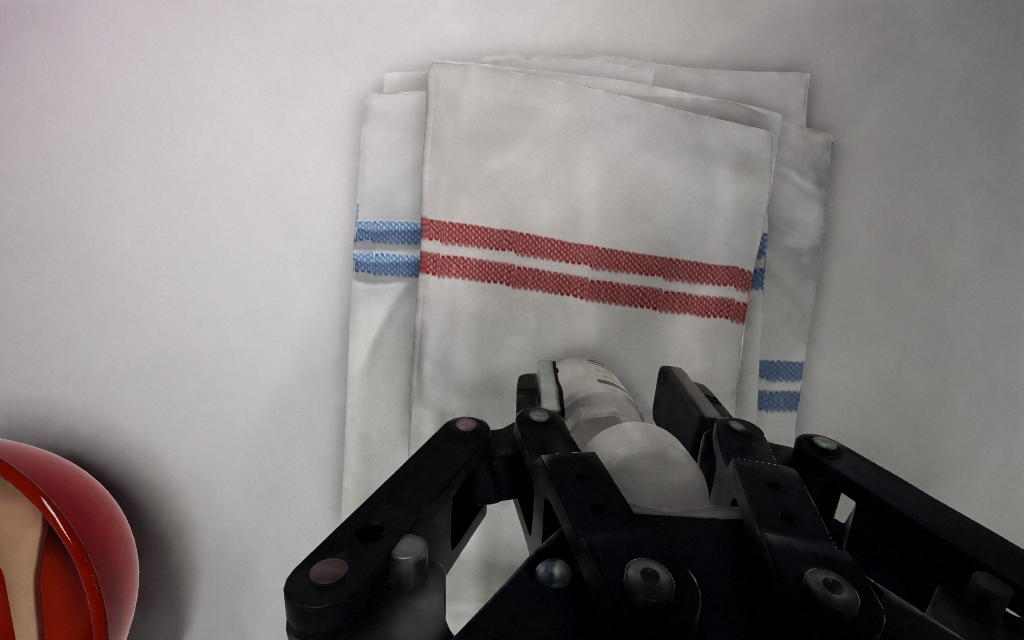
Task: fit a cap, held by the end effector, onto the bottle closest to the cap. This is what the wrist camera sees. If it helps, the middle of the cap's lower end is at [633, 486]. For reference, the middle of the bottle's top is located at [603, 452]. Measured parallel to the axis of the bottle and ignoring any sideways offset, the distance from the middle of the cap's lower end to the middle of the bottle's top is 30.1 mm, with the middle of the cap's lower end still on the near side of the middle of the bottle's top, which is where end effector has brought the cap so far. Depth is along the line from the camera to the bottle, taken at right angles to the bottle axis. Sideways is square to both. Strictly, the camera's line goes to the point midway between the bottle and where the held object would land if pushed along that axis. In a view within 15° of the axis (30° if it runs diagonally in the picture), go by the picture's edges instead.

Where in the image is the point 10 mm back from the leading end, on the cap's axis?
[643, 500]

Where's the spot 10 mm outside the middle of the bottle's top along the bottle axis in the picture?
[609, 463]

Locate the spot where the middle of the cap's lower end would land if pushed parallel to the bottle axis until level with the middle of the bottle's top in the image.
[610, 448]

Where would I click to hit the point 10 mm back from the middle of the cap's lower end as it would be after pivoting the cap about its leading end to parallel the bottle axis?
[643, 504]

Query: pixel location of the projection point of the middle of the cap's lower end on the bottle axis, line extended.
[624, 491]

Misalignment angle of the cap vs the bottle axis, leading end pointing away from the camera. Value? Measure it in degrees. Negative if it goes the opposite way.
4
